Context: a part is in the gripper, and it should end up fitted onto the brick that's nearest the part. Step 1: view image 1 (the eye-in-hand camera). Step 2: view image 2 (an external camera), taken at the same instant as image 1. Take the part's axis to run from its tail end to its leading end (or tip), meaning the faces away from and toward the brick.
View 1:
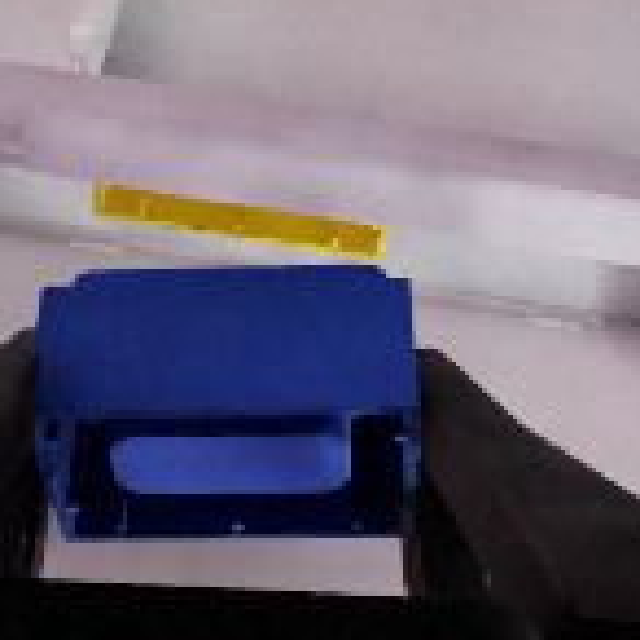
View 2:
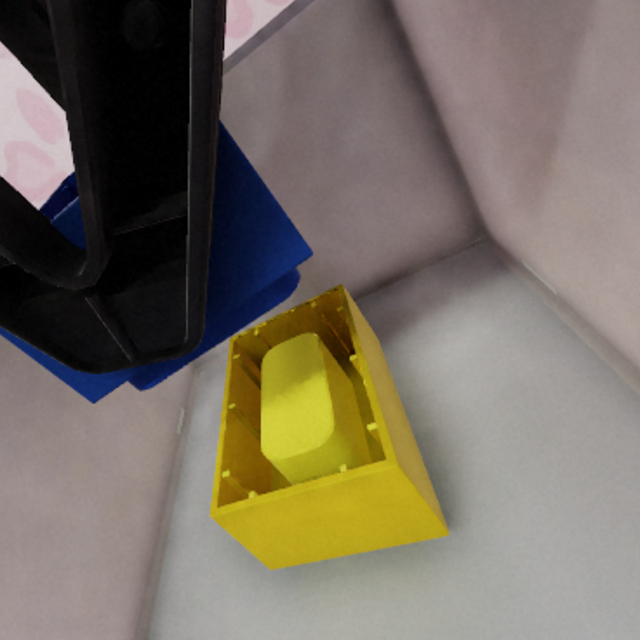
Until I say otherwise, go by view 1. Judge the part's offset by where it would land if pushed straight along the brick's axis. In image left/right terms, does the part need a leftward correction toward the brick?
Yes
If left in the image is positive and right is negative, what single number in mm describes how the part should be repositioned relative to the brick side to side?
+1.6 mm
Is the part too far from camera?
No
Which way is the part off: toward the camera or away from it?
Toward the camera, 1.6 mm.
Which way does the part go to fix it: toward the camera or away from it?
Away from the camera, 1.6 mm.
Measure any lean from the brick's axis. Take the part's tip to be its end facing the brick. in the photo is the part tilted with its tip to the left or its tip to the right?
left
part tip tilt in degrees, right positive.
-5.1
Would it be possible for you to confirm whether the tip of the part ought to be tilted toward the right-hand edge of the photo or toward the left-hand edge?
It ought to be tilted toward the right-hand edge.
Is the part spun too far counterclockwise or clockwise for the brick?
Counterclockwise
